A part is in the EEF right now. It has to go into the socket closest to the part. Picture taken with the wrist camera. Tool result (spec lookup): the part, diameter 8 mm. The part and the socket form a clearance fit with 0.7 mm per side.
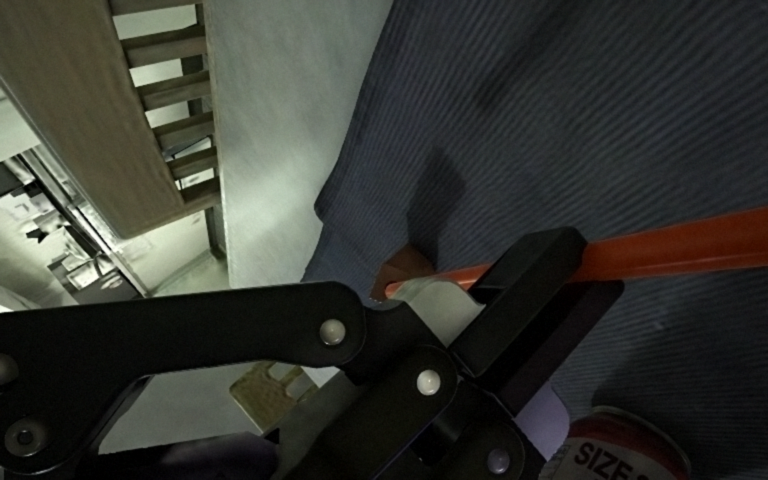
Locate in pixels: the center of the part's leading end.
(392, 292)
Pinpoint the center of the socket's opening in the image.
(392, 289)
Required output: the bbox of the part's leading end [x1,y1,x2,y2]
[385, 283, 400, 300]
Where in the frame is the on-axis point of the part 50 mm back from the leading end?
(434, 285)
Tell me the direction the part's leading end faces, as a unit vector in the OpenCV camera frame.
[-0.30, 0.16, 0.94]
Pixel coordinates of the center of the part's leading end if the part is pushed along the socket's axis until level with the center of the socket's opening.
(392, 289)
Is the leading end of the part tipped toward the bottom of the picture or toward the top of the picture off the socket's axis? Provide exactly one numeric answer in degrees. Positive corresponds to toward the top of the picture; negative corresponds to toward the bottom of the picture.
-4.7
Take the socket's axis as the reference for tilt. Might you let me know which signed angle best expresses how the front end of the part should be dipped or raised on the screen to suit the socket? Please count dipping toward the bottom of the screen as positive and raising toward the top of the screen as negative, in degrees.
-4.7°
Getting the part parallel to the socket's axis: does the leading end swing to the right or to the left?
right
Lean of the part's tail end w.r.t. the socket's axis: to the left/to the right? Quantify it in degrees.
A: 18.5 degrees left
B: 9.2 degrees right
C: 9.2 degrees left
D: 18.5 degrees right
D
